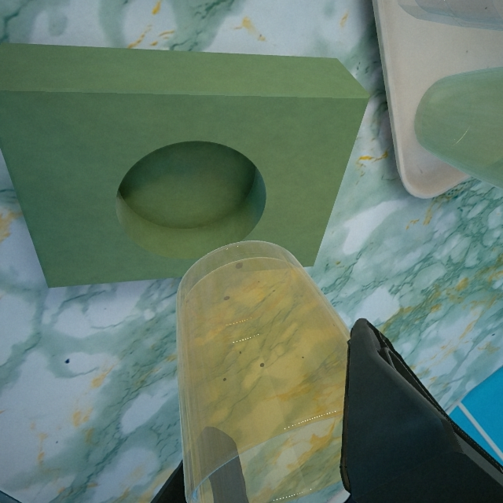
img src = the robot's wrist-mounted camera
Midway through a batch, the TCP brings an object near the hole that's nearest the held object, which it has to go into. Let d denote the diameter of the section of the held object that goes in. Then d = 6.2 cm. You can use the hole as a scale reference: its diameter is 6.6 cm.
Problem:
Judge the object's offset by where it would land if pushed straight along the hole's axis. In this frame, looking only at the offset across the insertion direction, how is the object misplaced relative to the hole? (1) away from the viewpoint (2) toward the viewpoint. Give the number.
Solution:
1
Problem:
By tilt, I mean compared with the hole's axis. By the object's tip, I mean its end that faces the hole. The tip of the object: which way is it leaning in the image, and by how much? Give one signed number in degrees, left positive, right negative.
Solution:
4°
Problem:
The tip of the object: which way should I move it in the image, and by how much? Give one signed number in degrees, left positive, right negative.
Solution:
-4°
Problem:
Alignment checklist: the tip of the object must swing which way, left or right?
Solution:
right
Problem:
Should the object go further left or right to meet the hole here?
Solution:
left
